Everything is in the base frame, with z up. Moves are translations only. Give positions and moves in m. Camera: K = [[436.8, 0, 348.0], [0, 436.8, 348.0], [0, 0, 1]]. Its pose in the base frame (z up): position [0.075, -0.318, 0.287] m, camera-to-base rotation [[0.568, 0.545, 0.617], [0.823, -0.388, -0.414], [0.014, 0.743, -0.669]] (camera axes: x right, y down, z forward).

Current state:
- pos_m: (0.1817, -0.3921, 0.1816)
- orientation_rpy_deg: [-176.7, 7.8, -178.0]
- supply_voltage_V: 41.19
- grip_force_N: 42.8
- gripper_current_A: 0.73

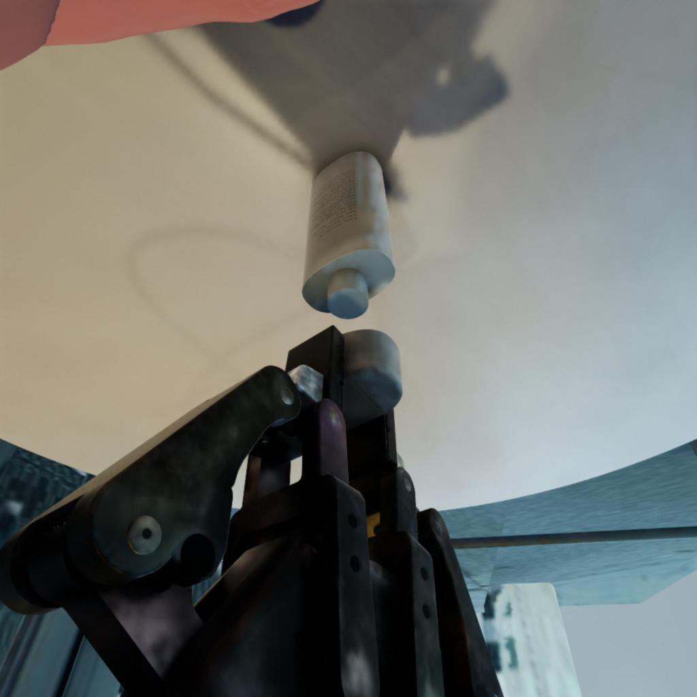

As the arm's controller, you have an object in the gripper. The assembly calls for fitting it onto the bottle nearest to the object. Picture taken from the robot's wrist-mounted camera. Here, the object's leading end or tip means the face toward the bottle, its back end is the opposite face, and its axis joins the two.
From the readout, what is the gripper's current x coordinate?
0.1817 m

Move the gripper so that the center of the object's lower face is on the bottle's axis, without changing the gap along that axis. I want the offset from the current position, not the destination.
(-0.0003, 0.0026, 0.0000)
